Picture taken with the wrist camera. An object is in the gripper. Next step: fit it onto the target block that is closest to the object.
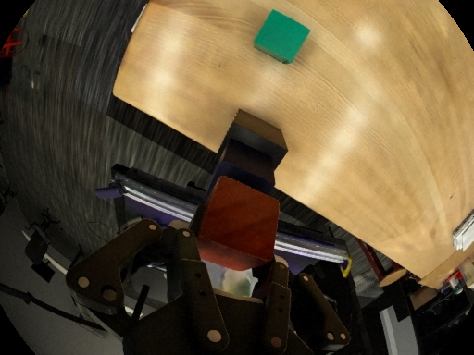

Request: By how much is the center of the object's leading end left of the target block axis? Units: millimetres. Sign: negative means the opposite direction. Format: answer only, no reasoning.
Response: -3

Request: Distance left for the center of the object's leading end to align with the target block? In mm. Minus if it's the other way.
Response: 3

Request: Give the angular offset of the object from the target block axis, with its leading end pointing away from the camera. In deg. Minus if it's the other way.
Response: -14.8

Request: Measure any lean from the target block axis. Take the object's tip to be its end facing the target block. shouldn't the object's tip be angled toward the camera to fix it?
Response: no

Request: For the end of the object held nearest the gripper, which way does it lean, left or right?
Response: left

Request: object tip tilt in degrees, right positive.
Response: 5.8

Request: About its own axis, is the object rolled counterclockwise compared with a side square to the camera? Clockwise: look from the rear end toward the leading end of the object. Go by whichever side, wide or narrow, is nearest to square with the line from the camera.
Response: no

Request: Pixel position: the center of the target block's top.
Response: (236, 193)

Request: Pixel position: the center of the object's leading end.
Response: (238, 202)

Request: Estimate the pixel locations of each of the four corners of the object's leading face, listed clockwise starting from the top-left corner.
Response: (221, 173), (280, 200), (251, 223), (203, 204)

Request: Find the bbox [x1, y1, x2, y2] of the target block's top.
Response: [202, 159, 275, 219]

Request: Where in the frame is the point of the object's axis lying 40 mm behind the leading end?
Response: (227, 246)

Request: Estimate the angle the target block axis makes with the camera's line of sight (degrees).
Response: 38.9 deg

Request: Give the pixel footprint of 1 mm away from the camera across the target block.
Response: 0.9

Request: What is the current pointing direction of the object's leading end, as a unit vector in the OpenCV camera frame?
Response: [0.22, -0.73, 0.65]

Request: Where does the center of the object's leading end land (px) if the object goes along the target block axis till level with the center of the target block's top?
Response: (239, 194)

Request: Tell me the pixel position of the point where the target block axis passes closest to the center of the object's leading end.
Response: (235, 201)
